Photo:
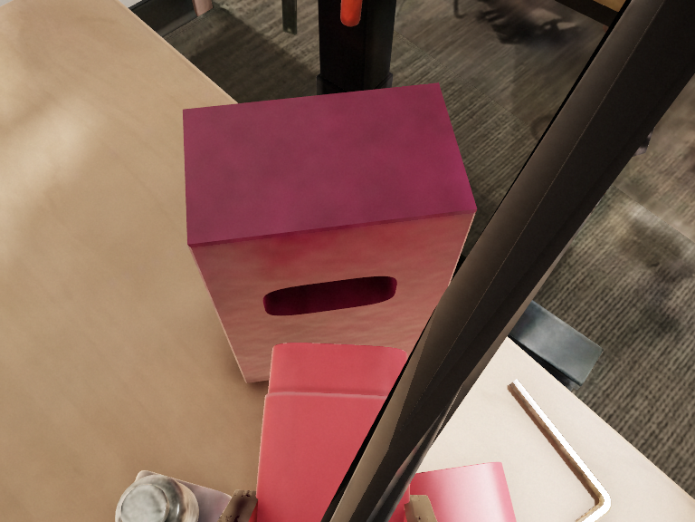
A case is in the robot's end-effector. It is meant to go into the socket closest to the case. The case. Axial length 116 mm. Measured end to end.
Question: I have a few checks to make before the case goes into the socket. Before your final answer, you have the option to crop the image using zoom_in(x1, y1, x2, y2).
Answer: zoom_in(150, 142, 530, 522)
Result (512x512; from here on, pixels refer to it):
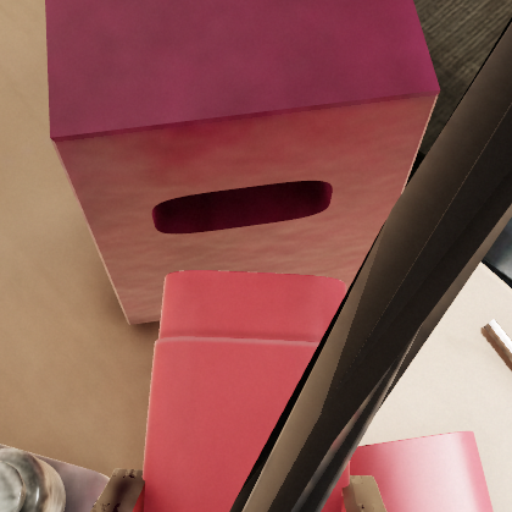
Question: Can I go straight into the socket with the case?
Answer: Not yet. Swing the case's back end 11.2° right, pivoting on its leading end. Then slide it straight in.
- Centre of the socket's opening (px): [243, 208]
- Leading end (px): [255, 286]
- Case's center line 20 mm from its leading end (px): [251, 376]
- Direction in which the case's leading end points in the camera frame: [0.04, -0.88, 0.47]
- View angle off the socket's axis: 64.9°
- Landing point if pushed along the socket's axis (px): [243, 208]
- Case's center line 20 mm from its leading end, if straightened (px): [269, 375]
